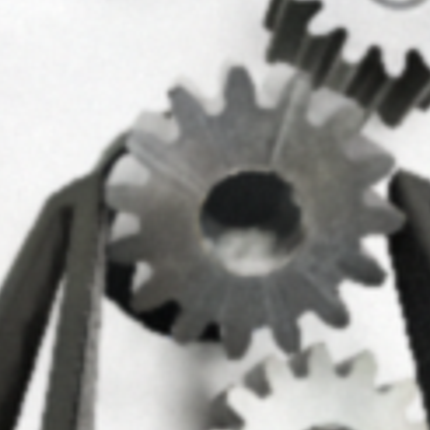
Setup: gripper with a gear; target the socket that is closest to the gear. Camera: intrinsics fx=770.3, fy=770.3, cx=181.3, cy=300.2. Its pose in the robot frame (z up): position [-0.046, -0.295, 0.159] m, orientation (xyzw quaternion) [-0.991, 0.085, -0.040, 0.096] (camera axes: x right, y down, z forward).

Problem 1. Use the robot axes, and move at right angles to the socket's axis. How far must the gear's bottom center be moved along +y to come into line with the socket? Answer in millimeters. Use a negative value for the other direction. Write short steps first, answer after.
Move right ≈ -4.6 mm, along [0.87, -0.49, 0.00]
Move to the far side ≈ 0.6 mm, along [0.49, 0.87, 0.00]
y: -4.6 × -0.49 + 0.6 × 0.87 = 2.8 mm
=> 2.8
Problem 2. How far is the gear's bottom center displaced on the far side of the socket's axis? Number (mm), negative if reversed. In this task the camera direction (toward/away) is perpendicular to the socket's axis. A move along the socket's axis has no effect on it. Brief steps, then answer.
Bottom at (240, 186), socket at (202, 220)
Gap along the axis ≈ 26.0 mm
Pushed straight in, it lands at (223, 230)
Its miss has a component of 2.8 px to the near side
Scale that way ≈ 4.68 px/mm
Offset = 2.8 / 4.68 = 0.6 mm
=> -0.6
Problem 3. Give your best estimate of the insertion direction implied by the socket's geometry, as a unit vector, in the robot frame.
[0.00, 0.00, -1.00]
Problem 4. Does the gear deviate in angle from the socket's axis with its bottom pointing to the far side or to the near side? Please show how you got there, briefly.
Bottom at (240, 186)
20 mm back along its center line: (248, 213)
If it were straight, that would be at (259, 139)
The difference has a component of 65.4 px to the near side
At about 6.42 px/mm, that's 65.4 / 6.42 = 10.2 mm
Its top leans asin(10.2 / 20) = 31° that way, so its bottom points to the far side
=> Far side
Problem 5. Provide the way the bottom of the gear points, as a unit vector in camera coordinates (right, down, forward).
[0.01, -0.34, 0.94]
